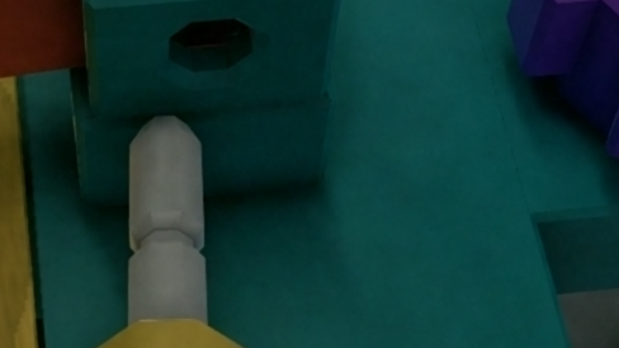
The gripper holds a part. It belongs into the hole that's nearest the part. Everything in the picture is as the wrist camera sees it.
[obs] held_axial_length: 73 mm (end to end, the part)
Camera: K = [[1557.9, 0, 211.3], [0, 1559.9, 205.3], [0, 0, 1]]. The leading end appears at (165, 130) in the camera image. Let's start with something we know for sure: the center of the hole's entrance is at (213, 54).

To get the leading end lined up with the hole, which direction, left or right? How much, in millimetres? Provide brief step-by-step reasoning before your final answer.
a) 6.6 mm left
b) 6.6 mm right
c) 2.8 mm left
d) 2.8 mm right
Leading end at (165, 130), hole at (213, 54)
Gap along the axis ≈ 3.7 mm
Pushed straight in, it lands at (162, 104)
Its miss has a component of 57.5 px left
Scale that way ≈ 8.77 px/mm
Offset = 57.5 / 8.77 = 6.6 mm
Answer: b

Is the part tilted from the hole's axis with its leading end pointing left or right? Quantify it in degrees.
right, 4°

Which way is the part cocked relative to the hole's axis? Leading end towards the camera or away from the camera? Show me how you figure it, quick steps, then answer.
If it were straight, the part would be seen about 56° from end-on
It's seen about 43° from end-on
Its back end leans 56 - 43 = 13° towards the camera, so its leading end points away from the camera
Answer: away

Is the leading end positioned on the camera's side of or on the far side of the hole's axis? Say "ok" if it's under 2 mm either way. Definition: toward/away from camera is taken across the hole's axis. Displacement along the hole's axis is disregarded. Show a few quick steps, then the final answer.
Leading end at (165, 130), hole at (213, 54)
Gap along the axis ≈ 3.7 mm
Pushed straight in, it lands at (162, 104)
Its miss has a component of 42.7 px away from the camera
Scale that way ≈ 5.14 px/mm
Offset = 42.7 / 5.14 = 8.3 mm
Answer: far side
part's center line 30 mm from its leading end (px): (168, 332)
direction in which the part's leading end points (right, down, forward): [-0.03, -0.72, 0.69]
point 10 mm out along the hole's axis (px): (224, 128)
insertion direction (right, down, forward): [-0.11, -0.85, 0.52]
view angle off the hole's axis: 54°
